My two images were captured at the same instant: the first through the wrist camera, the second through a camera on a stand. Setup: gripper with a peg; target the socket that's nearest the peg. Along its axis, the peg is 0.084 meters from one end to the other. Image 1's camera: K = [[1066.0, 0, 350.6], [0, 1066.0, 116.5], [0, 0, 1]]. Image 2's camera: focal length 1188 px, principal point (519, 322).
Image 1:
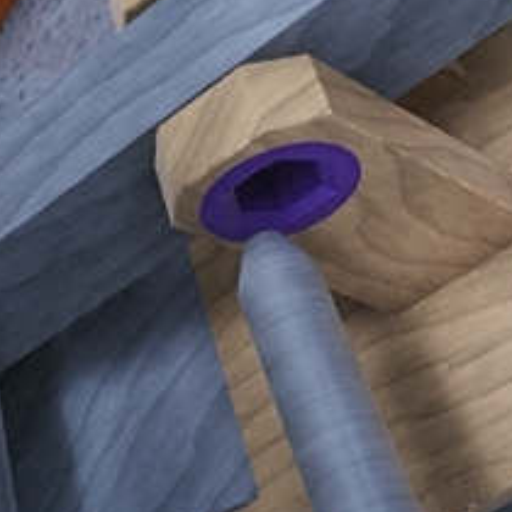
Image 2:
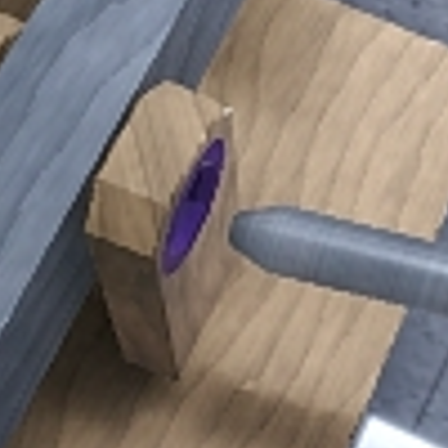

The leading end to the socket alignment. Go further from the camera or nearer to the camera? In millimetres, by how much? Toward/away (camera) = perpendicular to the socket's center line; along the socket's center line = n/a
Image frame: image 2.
Further, 3.9 mm

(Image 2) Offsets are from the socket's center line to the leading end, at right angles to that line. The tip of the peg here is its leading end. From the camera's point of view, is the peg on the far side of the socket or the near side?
The near side
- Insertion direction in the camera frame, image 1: [-0.33, -0.77, 0.55]
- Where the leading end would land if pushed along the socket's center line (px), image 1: (246, 193)
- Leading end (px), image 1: (263, 243)
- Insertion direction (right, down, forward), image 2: [-0.92, -0.37, -0.07]
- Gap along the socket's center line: 6.0 mm
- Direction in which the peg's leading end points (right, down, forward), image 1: [-0.34, -0.66, 0.67]

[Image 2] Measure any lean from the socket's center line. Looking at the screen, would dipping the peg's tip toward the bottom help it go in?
No

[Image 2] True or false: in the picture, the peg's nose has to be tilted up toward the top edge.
True
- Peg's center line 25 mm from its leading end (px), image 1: (352, 473)
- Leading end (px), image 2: (233, 228)
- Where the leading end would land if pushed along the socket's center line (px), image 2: (183, 208)
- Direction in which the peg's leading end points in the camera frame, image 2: [-0.97, -0.24, 0.00]
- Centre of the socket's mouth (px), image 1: (281, 192)
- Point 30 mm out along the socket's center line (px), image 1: (383, 474)

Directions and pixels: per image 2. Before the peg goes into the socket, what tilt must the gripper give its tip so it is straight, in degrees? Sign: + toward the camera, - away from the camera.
+4°
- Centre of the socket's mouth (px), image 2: (192, 206)
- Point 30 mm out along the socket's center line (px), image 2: (434, 303)
